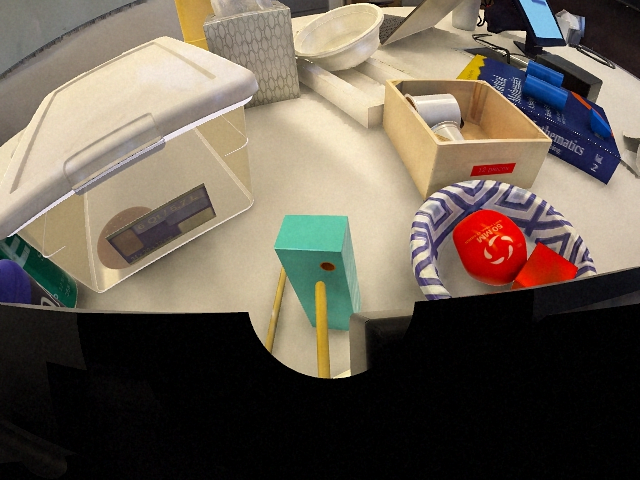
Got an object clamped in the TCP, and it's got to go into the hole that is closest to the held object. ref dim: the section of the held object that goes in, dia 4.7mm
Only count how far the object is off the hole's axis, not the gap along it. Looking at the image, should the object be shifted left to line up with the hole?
No
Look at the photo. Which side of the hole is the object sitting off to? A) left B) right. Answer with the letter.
A
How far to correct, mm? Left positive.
-1.7 mm
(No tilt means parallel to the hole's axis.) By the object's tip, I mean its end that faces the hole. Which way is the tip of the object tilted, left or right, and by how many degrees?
Left, 13 degrees
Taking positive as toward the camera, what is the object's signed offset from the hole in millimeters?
-4.6 mm
